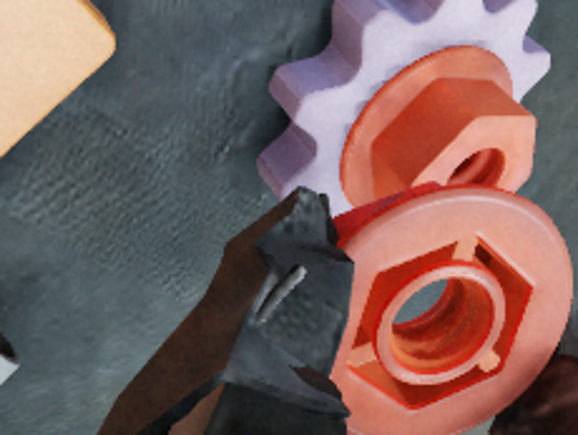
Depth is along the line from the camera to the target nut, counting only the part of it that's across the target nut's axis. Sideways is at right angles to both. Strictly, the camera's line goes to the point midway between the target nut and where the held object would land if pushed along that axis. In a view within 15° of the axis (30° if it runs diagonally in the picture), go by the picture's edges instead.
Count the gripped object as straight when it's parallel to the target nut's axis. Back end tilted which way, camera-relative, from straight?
Toward the camera.
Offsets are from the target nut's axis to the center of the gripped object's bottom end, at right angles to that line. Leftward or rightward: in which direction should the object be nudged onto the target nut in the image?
Rightward
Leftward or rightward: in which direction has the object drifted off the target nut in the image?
Leftward
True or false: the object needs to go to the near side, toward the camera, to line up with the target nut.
False
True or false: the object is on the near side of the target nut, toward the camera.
True
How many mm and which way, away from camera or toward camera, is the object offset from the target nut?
20 mm toward the camera.
